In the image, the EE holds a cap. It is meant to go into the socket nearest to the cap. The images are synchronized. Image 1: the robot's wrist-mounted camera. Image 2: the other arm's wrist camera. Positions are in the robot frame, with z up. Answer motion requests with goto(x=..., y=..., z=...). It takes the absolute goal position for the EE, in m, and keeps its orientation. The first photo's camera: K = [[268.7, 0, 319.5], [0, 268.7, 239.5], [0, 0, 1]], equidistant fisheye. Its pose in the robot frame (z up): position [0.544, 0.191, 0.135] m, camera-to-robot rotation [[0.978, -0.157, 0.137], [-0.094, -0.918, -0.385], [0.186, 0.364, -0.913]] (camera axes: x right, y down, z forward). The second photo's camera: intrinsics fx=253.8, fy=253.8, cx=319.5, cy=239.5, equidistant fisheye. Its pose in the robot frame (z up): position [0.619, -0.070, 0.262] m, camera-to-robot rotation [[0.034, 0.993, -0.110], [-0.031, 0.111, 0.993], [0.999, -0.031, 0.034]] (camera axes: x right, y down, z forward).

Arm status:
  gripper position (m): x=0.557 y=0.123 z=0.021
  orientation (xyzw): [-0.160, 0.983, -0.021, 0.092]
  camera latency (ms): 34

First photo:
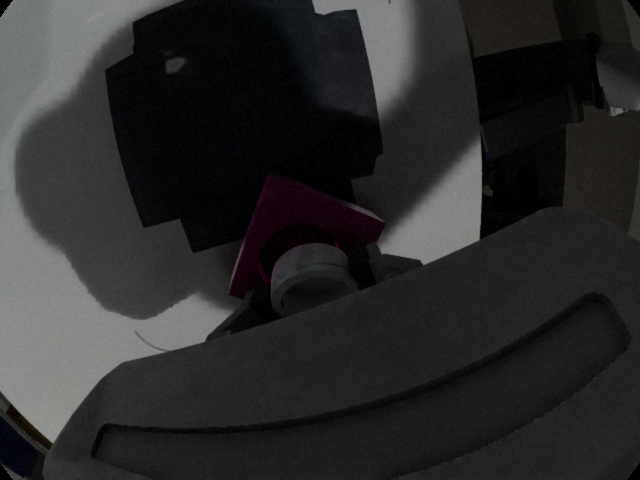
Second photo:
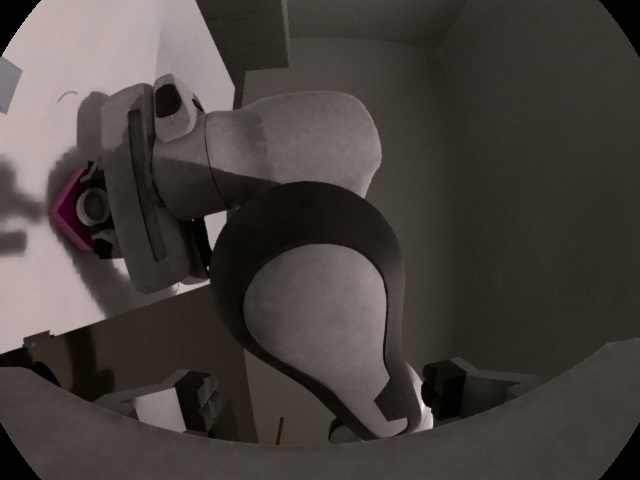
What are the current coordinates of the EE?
x=0.557 y=0.123 z=0.021

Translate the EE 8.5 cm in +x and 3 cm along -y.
goto(x=0.642, y=0.093, z=0.021)
